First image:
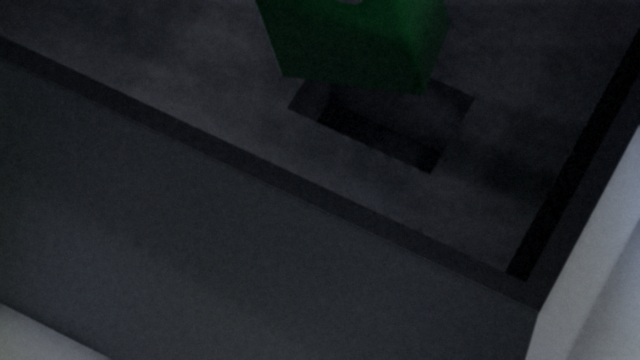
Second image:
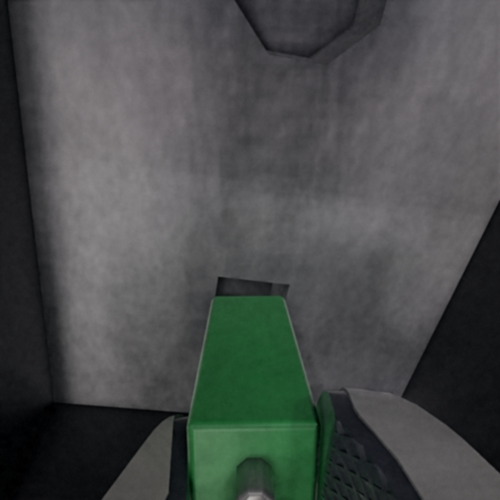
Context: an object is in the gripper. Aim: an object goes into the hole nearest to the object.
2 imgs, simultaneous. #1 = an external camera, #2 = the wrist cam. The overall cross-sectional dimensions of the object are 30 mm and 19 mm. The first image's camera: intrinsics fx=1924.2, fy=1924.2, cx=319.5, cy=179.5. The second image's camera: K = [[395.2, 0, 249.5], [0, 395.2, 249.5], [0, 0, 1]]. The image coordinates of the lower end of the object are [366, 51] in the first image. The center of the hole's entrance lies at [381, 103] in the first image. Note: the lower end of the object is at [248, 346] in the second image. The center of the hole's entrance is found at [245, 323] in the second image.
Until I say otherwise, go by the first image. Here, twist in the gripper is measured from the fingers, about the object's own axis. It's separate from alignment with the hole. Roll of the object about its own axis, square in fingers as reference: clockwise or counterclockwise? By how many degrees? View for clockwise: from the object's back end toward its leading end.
0°

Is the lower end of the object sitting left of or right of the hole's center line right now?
left

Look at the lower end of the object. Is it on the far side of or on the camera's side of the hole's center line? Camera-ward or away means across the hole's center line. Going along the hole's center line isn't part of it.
far side

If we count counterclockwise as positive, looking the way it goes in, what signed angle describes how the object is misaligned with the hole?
9°

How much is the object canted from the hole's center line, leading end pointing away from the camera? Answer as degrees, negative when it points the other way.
-3

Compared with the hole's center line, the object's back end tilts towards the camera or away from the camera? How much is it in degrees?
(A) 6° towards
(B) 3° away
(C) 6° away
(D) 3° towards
B

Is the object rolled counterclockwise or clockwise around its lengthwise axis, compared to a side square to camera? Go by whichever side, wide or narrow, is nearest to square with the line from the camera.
clockwise

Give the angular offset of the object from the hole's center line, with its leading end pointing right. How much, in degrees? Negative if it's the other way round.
15

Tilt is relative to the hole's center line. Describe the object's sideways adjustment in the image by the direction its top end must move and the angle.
Right, 15°
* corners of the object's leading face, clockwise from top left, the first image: [311, 5], [453, 23], [424, 100], [279, 79]
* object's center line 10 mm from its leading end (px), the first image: [356, 18]
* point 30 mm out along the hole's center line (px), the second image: [248, 404]
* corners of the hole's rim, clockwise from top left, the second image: [217, 276], [290, 284], [269, 364], [205, 358]
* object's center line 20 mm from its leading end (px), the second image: [249, 390]
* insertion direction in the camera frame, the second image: [-0.03, -0.49, 0.87]
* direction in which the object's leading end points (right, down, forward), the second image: [-0.02, -0.25, 0.97]
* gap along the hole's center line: 14.9 mm
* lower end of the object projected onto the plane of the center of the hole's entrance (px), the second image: [246, 312]
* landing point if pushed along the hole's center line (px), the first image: [361, 95]
